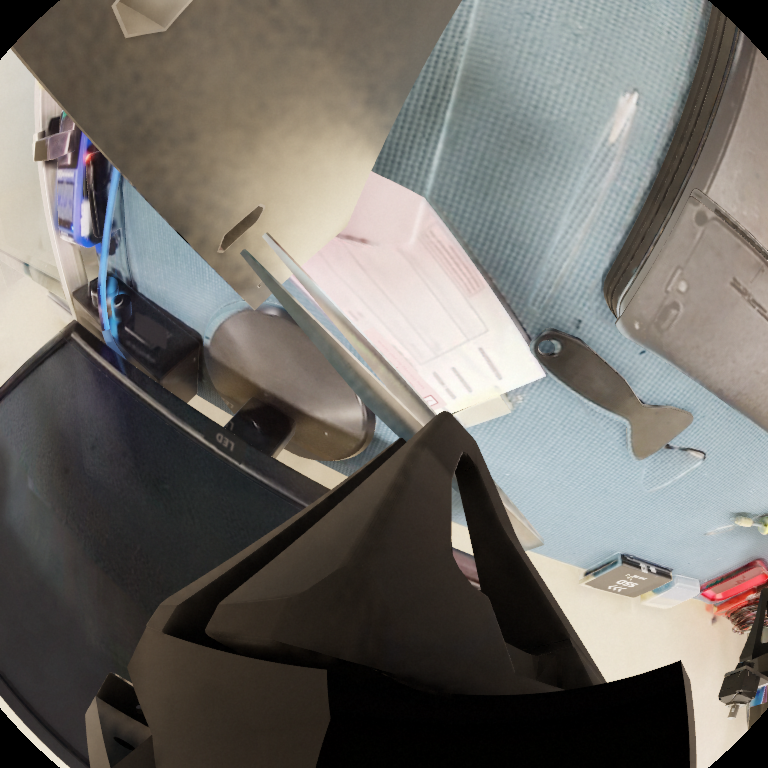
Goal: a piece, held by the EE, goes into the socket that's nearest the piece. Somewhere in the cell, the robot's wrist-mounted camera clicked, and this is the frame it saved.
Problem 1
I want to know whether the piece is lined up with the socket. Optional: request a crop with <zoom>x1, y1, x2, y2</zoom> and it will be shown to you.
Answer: <zoom>190, 160, 380, 350</zoom>
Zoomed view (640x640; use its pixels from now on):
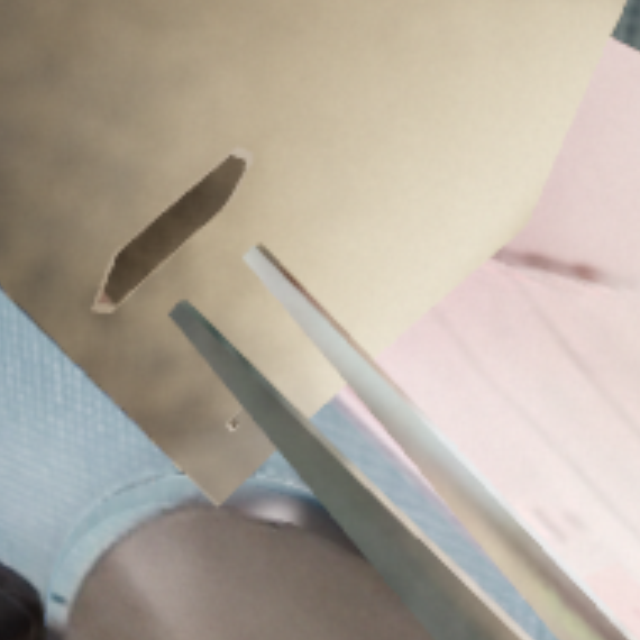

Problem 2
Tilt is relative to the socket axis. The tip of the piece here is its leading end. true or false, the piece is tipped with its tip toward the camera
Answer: false

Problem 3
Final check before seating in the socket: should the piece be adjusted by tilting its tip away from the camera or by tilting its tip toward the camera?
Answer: It should be adjusted by tilting its tip 3.1° toward the camera.

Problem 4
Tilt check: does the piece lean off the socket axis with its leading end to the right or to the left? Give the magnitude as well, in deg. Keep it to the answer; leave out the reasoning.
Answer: Right, 1.6°

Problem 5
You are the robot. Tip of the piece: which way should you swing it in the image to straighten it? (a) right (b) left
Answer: b

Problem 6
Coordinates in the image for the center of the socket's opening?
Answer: (171, 230)

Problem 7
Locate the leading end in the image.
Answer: (212, 276)

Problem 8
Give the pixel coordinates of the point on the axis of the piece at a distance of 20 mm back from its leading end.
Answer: (378, 456)

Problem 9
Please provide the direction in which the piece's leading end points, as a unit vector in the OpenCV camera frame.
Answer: [-0.67, -0.72, -0.18]

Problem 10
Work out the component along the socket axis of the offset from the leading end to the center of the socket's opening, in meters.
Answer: 0.005 m

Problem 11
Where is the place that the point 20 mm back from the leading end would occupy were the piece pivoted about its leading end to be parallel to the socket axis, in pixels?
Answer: (385, 453)

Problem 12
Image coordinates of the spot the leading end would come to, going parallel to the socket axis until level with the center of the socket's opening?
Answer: (170, 233)
